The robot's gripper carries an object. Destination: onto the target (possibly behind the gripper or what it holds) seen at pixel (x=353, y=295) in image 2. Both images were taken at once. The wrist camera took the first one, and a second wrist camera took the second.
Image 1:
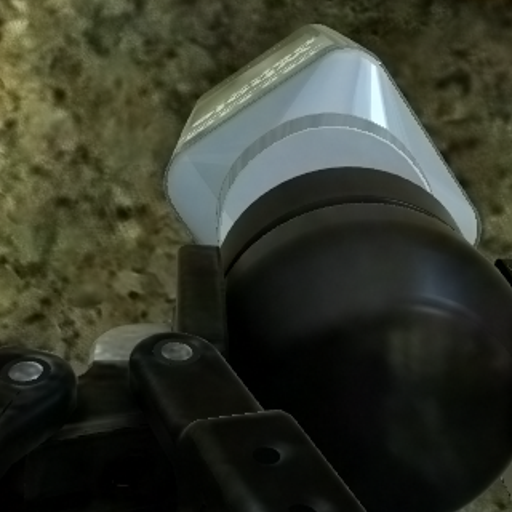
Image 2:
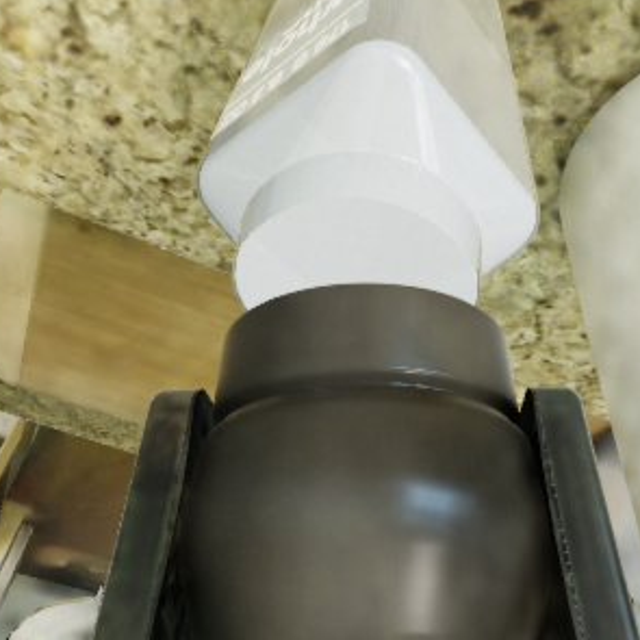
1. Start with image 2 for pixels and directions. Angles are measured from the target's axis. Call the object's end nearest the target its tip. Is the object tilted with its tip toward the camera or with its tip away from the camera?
It's tilted 12° with its tip toward the camera.
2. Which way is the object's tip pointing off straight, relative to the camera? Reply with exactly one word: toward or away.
toward
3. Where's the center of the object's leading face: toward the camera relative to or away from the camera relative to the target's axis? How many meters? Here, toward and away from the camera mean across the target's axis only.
Away, 0.0067 m
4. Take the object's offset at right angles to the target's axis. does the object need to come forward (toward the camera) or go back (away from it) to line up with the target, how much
forward, 6.7 mm
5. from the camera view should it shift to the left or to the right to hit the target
to the left
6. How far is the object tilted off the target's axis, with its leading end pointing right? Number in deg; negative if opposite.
-6
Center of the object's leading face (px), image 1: (339, 282)
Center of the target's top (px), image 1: (328, 236)
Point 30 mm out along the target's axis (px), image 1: (342, 284)
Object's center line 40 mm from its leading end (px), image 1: (378, 419)
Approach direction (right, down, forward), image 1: [0.09, -0.24, 0.97]
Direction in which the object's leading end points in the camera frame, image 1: [0.02, -0.45, 0.89]
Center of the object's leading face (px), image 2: (364, 352)
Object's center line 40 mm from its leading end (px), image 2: (368, 637)
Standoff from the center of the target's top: 0.0066 m
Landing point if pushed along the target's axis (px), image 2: (367, 322)
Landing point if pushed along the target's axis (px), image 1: (336, 271)
